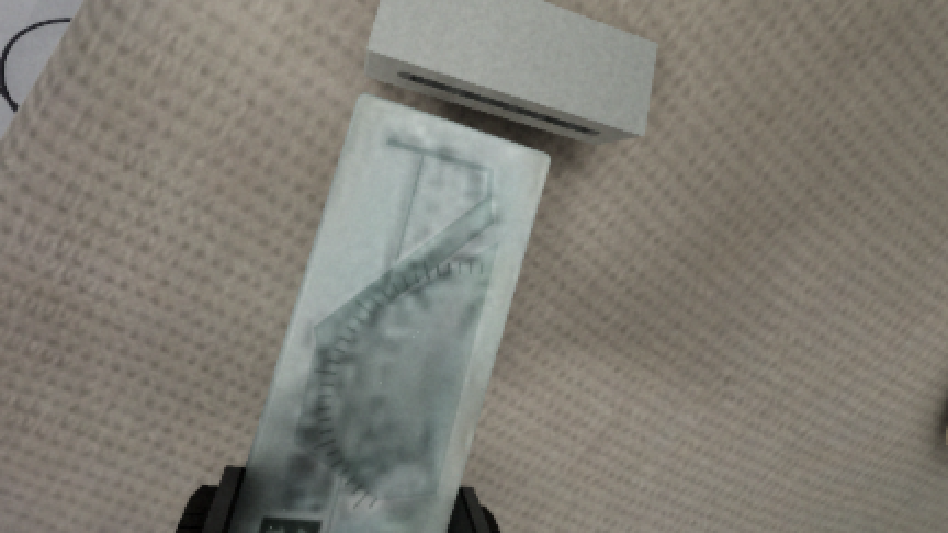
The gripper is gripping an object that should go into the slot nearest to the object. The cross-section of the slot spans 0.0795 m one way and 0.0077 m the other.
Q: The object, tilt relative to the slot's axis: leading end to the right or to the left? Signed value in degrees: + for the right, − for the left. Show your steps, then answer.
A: Leading end at (461, 124)
50 mm back along its center line: (422, 252)
If it were straight, that would be at (430, 257)
The difference has a component of 9.5 px to the left
At about 2.74 px/mm, that's 9.5 / 2.74 = 3.5 mm
Its rear end leans asin(3.5 / 50) = 4° that way, so its leading end points to the right
So: 4

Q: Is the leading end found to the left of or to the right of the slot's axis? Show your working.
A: Leading end at (461, 124), slot at (503, 105)
Gap along the axis ≈ 14.3 mm
Pushed straight in, it lands at (469, 89)
Its miss has a component of 36.7 px to the left
Scale that way ≈ 2.51 px/mm
Offset = 36.7 / 2.51 = 14.6 mm
So: Left

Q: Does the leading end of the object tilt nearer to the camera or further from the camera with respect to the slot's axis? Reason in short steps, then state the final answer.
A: If it were straight, the object would be seen about 77° from end-on
It's seen about 83° from end-on
Its rear end leans 83 - 77 = 6° further from the camera, so its leading end points nearer to the camera
So: Nearer
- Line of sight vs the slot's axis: 73°
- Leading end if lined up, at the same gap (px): (496, 138)
